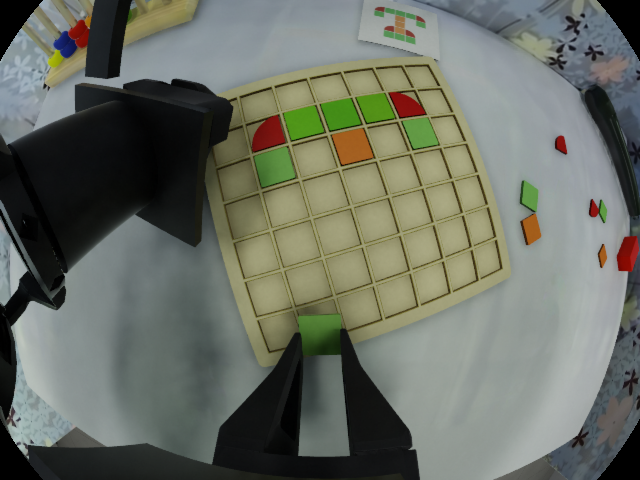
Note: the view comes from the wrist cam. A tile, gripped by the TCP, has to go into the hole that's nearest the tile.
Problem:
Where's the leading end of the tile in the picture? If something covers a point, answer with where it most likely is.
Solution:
[321, 334]

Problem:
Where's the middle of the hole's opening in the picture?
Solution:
[320, 322]

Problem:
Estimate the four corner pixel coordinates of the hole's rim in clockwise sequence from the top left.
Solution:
[296, 310], [333, 299], [343, 332], [307, 343]

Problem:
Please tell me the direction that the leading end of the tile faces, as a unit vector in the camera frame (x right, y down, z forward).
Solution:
[0.14, 0.10, 0.99]

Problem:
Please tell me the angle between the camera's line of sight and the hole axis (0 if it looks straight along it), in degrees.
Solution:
17

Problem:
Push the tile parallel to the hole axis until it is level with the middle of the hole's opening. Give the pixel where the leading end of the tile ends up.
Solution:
[319, 321]

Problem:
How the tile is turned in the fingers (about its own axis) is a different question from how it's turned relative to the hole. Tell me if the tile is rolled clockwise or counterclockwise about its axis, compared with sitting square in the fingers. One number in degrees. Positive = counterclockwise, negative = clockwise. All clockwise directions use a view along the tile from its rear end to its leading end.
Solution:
+1

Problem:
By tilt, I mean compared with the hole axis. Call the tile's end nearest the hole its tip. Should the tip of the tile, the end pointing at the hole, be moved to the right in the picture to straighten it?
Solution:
No

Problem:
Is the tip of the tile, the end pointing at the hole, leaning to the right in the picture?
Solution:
Yes

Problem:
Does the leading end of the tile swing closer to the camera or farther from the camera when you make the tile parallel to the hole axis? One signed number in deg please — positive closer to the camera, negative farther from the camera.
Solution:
+5

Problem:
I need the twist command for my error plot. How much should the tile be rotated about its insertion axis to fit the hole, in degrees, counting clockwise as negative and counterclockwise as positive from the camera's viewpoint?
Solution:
12°

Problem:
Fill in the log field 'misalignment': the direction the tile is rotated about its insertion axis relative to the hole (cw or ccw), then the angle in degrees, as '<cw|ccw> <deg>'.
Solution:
cw 12

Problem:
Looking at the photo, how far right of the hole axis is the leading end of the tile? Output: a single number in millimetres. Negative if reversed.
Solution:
-0.6
